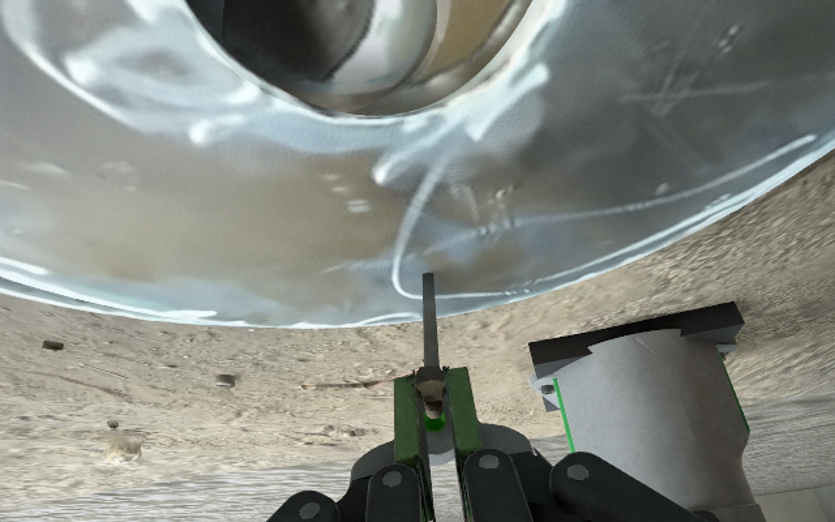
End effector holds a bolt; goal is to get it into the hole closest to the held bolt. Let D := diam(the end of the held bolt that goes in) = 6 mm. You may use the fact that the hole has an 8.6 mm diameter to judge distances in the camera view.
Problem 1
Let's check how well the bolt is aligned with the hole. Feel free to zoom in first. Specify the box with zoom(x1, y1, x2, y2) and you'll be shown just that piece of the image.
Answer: zoom(350, 340, 490, 480)
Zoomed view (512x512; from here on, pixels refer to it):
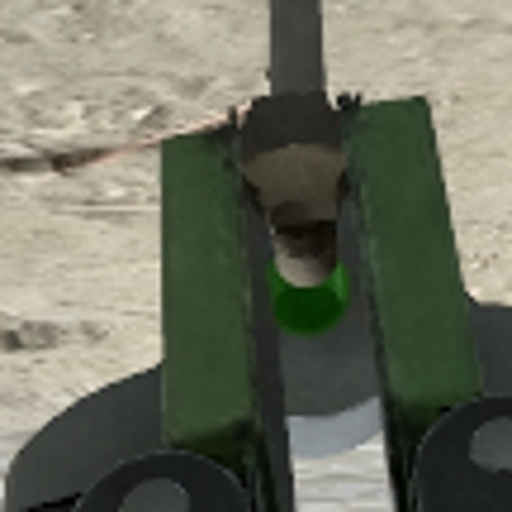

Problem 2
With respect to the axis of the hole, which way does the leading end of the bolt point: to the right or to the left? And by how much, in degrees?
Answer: 2 degrees right

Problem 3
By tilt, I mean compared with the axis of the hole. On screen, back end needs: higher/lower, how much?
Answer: Lower, 8°

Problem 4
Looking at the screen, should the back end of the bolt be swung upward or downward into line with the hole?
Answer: downward

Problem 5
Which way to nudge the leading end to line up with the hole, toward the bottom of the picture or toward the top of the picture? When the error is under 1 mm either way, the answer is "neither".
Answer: up

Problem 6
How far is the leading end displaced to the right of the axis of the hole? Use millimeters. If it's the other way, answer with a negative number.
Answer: 0.4

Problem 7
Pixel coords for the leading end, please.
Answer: [306, 258]

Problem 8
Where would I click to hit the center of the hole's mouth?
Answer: [306, 289]

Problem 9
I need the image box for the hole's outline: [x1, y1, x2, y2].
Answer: [266, 249, 345, 331]

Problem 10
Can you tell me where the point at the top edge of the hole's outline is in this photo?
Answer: [305, 248]

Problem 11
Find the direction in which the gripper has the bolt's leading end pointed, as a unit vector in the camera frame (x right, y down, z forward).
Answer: [0.07, 0.62, 0.78]

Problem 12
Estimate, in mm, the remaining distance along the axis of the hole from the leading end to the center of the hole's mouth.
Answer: Can't tell exactly when looking along the axis: about 16 to 38 mm. A look from the side would help.

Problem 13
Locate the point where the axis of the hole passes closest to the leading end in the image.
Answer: [301, 233]

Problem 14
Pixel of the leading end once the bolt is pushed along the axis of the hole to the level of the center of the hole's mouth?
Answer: [310, 312]
